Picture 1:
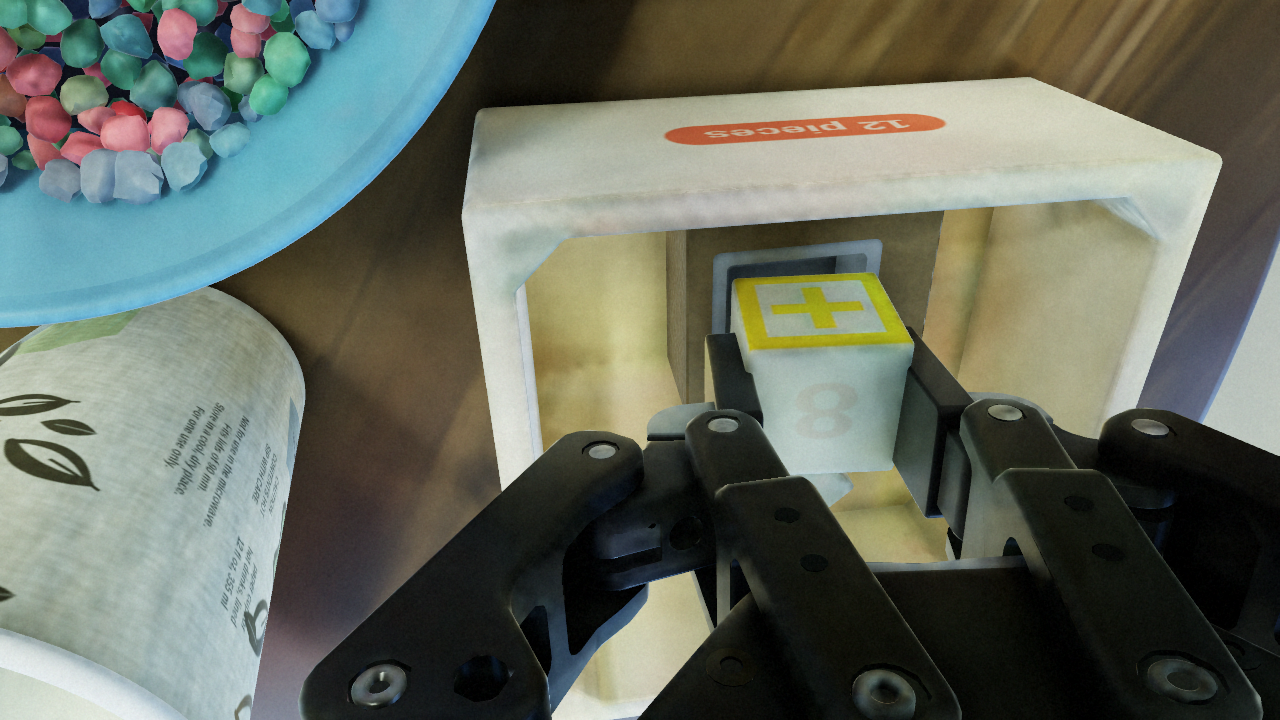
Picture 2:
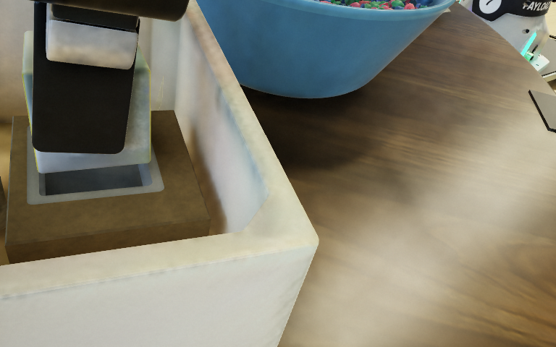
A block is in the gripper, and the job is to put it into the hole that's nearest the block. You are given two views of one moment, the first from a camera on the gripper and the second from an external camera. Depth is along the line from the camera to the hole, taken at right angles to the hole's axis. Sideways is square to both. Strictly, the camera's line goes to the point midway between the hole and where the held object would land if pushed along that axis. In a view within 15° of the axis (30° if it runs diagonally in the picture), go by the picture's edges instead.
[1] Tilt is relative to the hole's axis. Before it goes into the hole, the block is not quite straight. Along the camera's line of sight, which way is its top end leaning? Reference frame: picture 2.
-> Away from the camera
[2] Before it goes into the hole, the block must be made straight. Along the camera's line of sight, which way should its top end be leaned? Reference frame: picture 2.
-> Toward the camera
